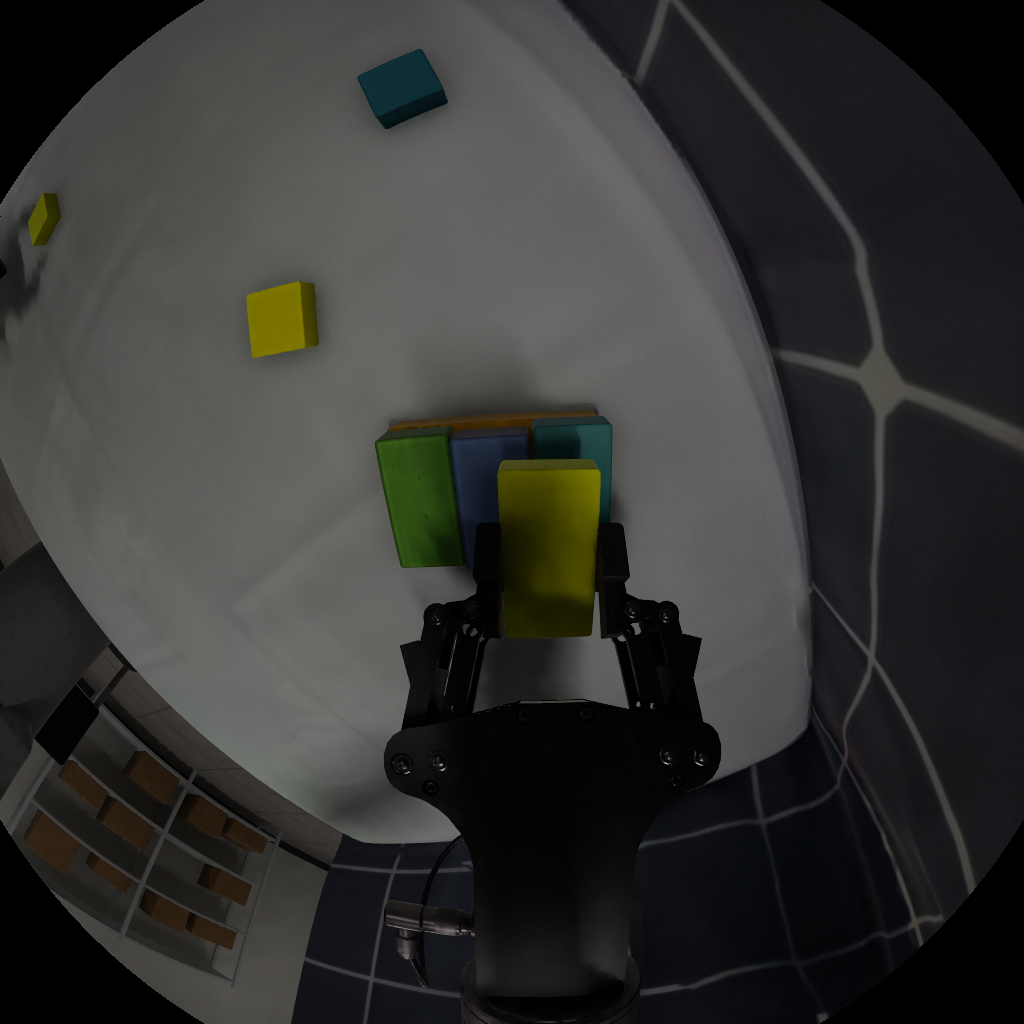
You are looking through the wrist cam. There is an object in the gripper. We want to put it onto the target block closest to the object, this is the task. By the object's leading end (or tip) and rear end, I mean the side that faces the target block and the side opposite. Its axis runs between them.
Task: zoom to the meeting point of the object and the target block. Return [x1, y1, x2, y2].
[430, 380, 690, 640]
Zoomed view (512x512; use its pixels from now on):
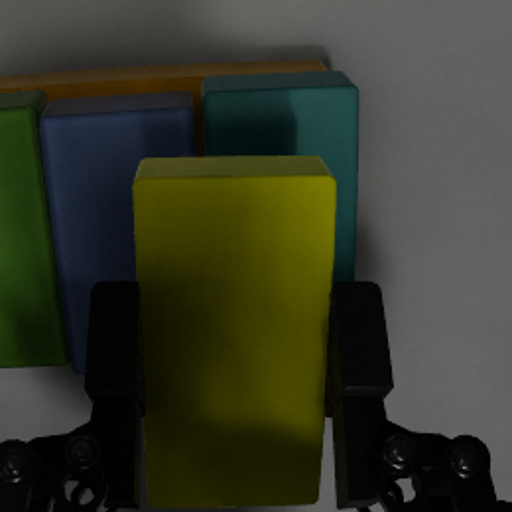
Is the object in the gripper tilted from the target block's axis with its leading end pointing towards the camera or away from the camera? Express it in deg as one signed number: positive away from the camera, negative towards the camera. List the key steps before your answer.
If it were straight, the object would be seen about 30° from end-on
It's seen about 24° from end-on
Its rear end leans 30 - 24 = 6° towards the camera, so its leading end points away from the camera
Answer: 6
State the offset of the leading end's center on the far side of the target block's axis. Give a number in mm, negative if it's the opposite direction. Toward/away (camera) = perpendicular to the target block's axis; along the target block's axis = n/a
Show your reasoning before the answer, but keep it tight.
Leading end at (231, 322), target block at (127, 252)
Gap along the axis ≈ 28.0 mm
Pushed straight on, it lands at (223, 254)
Its miss has a component of 2.1 px away from the camera
Scale that way ≈ 4.37 px/mm
Offset = 2.1 / 4.37 = 0.5 mm
Answer: 0.5
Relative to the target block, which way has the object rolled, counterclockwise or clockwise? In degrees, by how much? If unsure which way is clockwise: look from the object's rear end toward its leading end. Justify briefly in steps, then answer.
Across its leading end, its midline runs from (145, 324) to (317, 321)
Matched to the target block, that would run from (145, 326) to (317, 318)
So it's rolled about 2° clockwise
Answer: Clockwise, 2°
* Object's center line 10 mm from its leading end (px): (234, 347)
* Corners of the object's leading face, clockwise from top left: (138, 157), (323, 154), (309, 462), (151, 465)
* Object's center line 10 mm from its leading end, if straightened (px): (235, 353)
